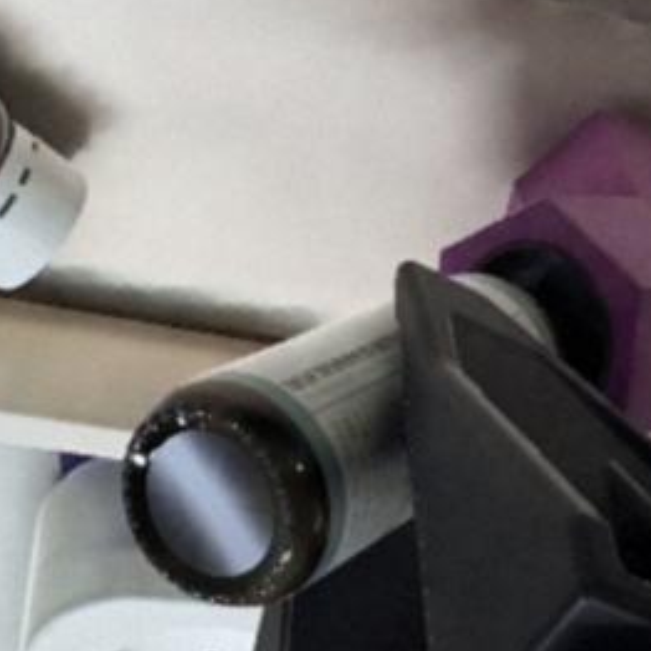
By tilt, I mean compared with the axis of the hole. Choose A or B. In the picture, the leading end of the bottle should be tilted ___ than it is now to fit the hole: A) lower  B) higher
A
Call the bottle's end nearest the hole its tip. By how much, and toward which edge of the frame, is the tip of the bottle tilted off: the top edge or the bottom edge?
10° toward the top edge
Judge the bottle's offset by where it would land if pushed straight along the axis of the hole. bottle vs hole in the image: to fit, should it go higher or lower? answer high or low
high
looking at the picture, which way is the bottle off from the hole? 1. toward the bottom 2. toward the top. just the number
1
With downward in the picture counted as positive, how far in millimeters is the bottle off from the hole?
+0.7 mm
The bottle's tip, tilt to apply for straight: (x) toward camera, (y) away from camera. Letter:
x
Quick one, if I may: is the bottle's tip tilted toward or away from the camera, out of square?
Away
